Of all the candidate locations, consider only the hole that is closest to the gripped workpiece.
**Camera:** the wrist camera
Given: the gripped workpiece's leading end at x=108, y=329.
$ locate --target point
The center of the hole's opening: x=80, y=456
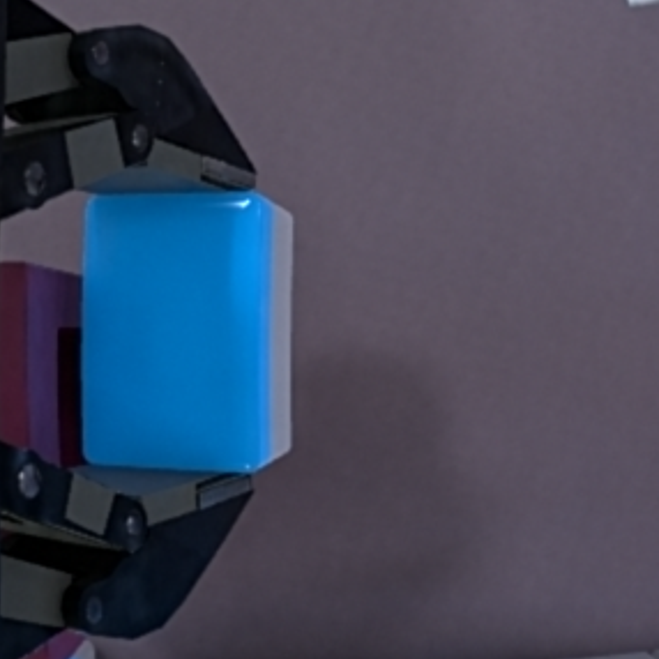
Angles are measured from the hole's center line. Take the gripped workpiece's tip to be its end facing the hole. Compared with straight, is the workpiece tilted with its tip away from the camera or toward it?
It's tilted with its tip away from the camera.
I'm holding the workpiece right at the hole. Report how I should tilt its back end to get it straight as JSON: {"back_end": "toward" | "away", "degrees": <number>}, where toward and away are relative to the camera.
{"back_end": "away", "degrees": 10.1}
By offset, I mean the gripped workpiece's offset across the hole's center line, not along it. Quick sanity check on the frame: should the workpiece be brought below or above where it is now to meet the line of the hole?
Below
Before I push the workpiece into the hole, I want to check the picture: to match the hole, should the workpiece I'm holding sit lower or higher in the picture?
lower
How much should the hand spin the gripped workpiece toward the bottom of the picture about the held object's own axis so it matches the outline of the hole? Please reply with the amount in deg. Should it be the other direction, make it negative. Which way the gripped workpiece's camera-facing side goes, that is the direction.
-0.2
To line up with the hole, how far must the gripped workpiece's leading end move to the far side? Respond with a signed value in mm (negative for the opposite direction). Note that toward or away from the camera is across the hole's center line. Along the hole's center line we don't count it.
+2.6
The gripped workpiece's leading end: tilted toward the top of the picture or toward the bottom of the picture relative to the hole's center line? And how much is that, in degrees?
1.3° up
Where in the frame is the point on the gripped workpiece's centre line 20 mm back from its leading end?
x=197, y=331
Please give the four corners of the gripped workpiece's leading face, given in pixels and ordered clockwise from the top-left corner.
x=84, y=196, x=137, y=213, x=134, y=446, x=81, y=463
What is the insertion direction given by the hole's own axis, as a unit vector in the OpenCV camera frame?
[-0.97, 0.00, -0.23]
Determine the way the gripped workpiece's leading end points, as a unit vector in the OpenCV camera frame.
[-1.00, -0.01, -0.06]
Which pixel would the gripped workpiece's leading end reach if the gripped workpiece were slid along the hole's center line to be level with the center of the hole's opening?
x=76, y=329
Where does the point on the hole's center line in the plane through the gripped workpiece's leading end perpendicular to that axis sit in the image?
x=112, y=457
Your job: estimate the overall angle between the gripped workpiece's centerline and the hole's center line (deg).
10.2
